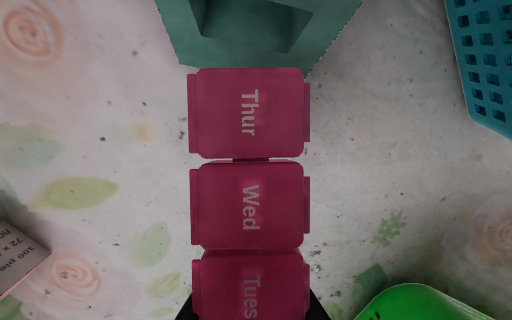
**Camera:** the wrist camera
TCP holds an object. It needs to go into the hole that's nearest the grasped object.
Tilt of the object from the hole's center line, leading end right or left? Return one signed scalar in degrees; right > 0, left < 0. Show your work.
Leading end at (250, 78)
50 mm back along its center line: (252, 219)
If it were straight, that would be at (228, 223)
The difference has a component of 24.8 px right
At about 2.92 px/mm, that's 24.8 / 2.92 = 8.5 mm
Its rear end leans asin(8.5 / 50) = 10° that way, so its leading end points left
Answer: -10

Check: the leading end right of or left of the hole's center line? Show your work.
Leading end at (250, 78), hole at (247, 24)
Gap along the axis ≈ 16.4 mm
Pushed straight in, it lands at (256, 35)
Its miss has a component of 11.0 px right
Scale that way ≈ 2.89 px/mm
Offset = 11.0 / 2.89 = 3.8 mm
Answer: right

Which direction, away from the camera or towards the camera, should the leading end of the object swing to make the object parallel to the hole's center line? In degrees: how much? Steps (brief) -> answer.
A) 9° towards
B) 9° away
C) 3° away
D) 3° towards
If it were straight, the object would be seen about 64° from end-on
It's seen about 73° from end-on
Its rear end leans 73 - 64 = 9° away from the camera, so its leading end points towards the camera
Answer: B

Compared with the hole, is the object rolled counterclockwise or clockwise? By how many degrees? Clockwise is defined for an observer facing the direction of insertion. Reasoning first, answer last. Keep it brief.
Across its leading end, its midline runs from (203, 78) to (296, 77)
Matched to the hole, that would run from (202, 77) to (295, 79)
So it's rolled about 5° counterclockwise
Answer: 5° counterclockwise

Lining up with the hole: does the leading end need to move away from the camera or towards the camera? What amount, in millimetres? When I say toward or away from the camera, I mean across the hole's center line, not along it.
4.4 mm towards
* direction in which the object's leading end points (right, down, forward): [-0.01, -1.00, -0.05]
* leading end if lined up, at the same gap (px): (239, 70)
